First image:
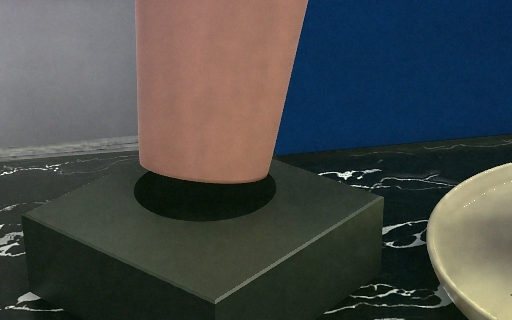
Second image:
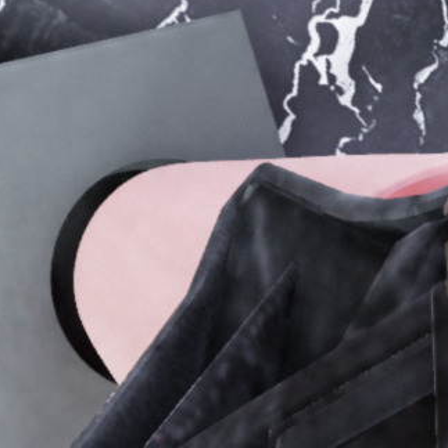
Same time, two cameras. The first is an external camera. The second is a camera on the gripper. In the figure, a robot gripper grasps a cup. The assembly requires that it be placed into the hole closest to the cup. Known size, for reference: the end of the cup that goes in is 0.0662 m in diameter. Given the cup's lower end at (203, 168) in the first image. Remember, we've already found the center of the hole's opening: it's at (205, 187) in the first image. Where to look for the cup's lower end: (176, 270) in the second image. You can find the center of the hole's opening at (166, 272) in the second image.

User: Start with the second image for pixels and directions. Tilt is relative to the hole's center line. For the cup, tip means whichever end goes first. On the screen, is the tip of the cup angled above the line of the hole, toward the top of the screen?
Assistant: Yes
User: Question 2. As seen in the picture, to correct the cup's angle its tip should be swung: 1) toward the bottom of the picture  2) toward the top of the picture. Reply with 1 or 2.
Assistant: 1
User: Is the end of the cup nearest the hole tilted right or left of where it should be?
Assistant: left
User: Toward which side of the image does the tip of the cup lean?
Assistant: Left
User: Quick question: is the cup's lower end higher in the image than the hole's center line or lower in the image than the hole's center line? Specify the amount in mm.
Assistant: Higher, 0.5 mm
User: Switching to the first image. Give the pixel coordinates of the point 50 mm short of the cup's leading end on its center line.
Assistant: (214, 63)
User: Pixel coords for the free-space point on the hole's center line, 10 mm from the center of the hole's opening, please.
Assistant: (204, 168)
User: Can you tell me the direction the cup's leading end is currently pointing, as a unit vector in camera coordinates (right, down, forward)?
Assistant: [-0.11, 0.97, 0.21]
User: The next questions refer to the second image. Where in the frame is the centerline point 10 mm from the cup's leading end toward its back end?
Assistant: (190, 277)
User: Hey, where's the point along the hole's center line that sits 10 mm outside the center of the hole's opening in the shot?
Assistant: (175, 271)
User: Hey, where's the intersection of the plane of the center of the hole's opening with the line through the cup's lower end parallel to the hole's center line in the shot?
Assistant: (167, 271)
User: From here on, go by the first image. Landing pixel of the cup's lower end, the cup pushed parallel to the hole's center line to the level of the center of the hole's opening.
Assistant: (204, 187)
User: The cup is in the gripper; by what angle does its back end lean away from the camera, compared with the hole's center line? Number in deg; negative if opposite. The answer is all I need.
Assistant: 13
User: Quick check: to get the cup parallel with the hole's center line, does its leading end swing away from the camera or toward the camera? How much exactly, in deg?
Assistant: Away, 13°
